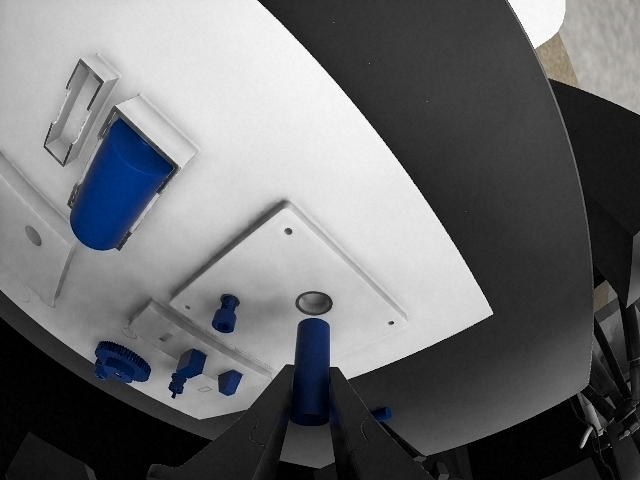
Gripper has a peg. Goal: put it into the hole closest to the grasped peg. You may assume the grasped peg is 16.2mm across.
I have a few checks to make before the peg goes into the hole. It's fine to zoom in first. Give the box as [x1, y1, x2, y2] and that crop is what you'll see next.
[200, 220, 410, 430]
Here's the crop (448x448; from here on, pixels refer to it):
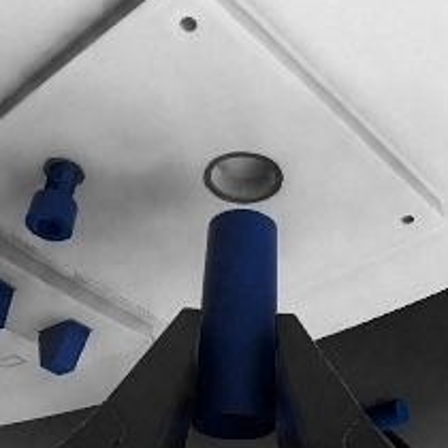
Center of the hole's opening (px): (243, 178)
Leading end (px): (242, 228)
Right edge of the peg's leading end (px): (277, 229)
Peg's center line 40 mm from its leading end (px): (235, 387)
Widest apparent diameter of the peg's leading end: 69 px
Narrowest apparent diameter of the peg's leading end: 40 px
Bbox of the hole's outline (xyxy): [211, 156, 275, 198]
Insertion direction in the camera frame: [0.02, -0.60, 0.80]
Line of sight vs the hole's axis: 49°
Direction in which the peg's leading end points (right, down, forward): [0.03, -0.61, 0.79]
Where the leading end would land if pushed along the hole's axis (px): (245, 160)
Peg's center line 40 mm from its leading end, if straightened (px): (236, 386)
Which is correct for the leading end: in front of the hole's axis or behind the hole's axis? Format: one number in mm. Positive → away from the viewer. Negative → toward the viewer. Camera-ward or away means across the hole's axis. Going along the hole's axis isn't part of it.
-7.4
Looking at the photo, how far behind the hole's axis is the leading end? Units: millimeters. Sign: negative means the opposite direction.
-7.4
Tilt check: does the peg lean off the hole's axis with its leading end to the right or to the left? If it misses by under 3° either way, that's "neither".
neither
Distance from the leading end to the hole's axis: 7.4 mm
